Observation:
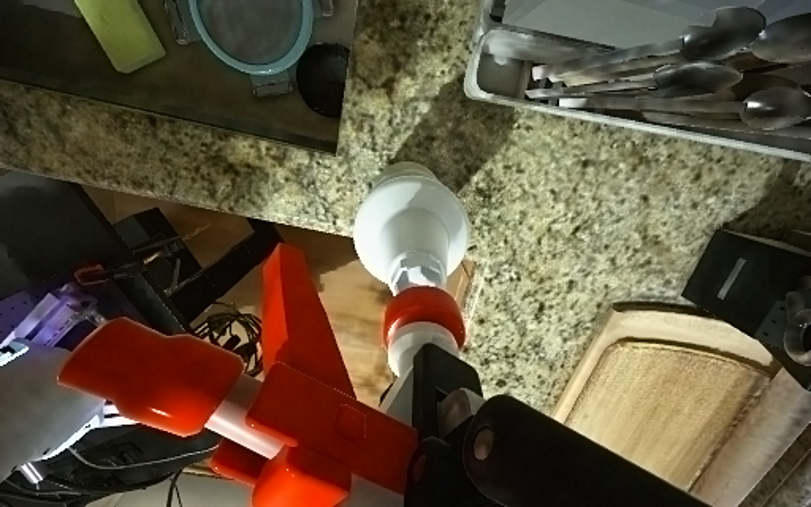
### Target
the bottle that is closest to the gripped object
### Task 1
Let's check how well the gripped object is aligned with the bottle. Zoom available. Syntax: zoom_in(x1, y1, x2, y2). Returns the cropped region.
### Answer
zoom_in(320, 200, 480, 360)
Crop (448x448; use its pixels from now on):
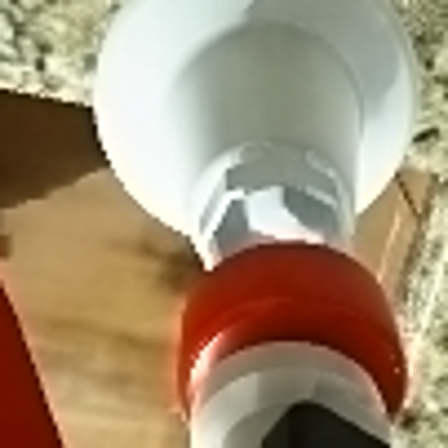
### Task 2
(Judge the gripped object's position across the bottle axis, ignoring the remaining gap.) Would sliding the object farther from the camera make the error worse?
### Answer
Yes
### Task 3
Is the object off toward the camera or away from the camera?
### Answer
away from the camera
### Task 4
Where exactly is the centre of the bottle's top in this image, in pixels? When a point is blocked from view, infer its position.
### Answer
(277, 249)
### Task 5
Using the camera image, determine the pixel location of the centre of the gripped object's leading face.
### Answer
(287, 333)
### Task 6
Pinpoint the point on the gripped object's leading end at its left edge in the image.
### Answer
(181, 345)
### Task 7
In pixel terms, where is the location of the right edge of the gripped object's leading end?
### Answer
(393, 320)
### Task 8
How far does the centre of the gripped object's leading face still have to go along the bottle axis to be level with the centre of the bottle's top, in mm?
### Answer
19.7 mm
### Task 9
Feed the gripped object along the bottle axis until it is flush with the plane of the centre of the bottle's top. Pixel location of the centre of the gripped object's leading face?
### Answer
(278, 273)
